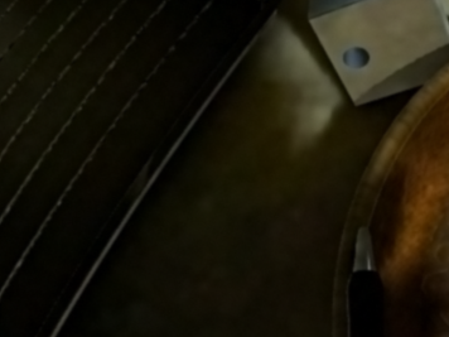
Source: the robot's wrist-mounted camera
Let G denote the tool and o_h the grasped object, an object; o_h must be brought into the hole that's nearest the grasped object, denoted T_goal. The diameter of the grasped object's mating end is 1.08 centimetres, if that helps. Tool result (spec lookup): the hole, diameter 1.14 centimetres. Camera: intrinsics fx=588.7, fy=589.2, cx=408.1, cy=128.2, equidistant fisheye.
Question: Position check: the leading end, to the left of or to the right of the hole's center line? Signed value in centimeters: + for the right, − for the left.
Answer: +0.04

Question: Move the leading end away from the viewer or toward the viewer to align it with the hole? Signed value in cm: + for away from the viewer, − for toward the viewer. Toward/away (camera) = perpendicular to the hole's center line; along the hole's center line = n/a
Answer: +0.72

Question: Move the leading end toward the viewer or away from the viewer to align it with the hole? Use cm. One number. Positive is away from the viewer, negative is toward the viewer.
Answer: +0.72

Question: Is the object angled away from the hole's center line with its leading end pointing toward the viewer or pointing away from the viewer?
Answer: Toward

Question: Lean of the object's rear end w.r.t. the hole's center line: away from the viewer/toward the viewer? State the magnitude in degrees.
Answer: 5.9 deg away

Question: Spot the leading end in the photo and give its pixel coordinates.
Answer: [363, 228]

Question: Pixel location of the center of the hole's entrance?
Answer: [356, 58]

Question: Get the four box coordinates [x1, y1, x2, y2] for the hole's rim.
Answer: [342, 47, 369, 68]

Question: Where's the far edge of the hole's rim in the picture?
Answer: [356, 68]

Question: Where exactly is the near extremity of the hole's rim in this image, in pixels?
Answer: [355, 47]

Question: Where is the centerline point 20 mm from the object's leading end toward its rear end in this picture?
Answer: [365, 288]

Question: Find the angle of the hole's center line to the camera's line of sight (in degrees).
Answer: 36.8

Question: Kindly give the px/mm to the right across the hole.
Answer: 2.3

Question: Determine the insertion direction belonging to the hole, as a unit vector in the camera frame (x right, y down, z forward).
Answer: [-0.09, -0.69, 0.72]

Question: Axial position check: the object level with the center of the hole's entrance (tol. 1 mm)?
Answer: No

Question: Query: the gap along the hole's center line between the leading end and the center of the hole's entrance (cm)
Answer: 9.52

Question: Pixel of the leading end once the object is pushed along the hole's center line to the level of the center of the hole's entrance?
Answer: [356, 44]

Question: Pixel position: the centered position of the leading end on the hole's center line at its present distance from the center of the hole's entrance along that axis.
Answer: [363, 242]

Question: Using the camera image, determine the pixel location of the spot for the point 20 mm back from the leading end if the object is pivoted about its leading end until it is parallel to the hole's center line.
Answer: [366, 284]
